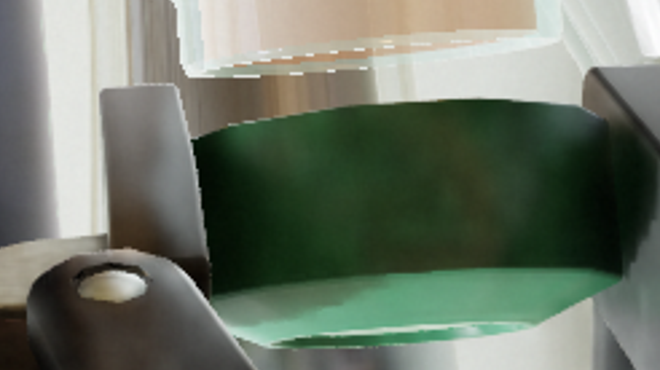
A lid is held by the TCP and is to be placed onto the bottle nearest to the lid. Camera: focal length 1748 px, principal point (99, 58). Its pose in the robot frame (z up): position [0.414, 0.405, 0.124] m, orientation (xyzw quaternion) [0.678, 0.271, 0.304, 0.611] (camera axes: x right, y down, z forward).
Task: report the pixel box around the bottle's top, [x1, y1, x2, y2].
[182, 38, 563, 78]
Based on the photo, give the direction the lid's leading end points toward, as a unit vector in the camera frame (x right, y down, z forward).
[-0.06, -0.97, 0.23]
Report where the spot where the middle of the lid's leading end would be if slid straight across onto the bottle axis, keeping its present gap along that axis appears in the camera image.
(377, 145)
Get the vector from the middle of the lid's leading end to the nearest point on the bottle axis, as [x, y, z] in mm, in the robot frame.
[-0.3, 0.0, 0.0]
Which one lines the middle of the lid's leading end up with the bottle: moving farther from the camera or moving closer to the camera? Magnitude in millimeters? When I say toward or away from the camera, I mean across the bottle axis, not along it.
Can't tell exactly from this view: somewhere between 16.0 mm closer and 3.0 mm farther. I'd look again from closer, or from another side.
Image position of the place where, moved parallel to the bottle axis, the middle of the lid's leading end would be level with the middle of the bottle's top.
(371, 59)
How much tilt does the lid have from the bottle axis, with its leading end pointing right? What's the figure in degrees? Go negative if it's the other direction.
0
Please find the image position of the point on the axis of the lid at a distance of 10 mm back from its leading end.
(389, 253)
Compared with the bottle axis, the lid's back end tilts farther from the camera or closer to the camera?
closer
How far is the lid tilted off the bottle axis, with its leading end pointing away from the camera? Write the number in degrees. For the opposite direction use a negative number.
10
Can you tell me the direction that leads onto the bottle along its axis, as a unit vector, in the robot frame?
[0.00, 0.00, -1.00]
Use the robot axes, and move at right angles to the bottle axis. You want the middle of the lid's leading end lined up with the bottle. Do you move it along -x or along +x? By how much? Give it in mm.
0.3 mm -x
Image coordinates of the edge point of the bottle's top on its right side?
(564, 42)
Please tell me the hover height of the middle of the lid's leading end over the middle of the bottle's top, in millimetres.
7.9
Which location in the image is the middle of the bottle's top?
(369, 59)
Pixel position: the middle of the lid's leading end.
(379, 145)
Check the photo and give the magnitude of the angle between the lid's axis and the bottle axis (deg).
10
